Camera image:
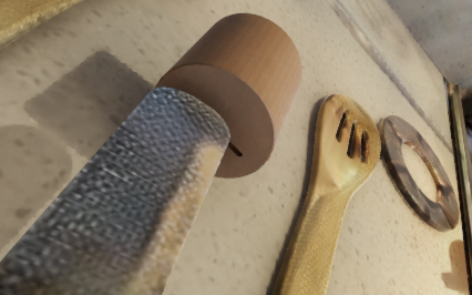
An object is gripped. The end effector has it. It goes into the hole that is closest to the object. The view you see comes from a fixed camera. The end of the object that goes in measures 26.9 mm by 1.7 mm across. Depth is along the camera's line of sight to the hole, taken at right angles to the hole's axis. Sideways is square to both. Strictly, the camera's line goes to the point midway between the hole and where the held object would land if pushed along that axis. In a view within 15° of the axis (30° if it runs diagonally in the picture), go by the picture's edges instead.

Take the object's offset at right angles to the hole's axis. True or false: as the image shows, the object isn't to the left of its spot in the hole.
False
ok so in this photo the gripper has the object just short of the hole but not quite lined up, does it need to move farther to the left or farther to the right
farther to the right
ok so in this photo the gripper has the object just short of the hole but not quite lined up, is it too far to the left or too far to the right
too far to the left
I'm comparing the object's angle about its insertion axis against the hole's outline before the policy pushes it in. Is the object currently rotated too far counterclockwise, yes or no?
Yes.
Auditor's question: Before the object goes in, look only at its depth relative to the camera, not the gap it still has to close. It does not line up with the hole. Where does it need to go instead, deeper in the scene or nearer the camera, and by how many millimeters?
Deeper in the scene, 8 mm
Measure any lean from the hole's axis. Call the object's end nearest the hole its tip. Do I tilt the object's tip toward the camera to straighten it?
Yes.
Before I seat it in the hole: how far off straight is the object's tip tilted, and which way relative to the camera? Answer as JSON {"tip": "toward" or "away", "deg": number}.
{"tip": "away", "deg": 5}
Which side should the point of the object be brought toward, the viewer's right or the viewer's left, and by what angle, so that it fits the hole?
The viewer's right, 4°
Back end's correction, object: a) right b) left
b
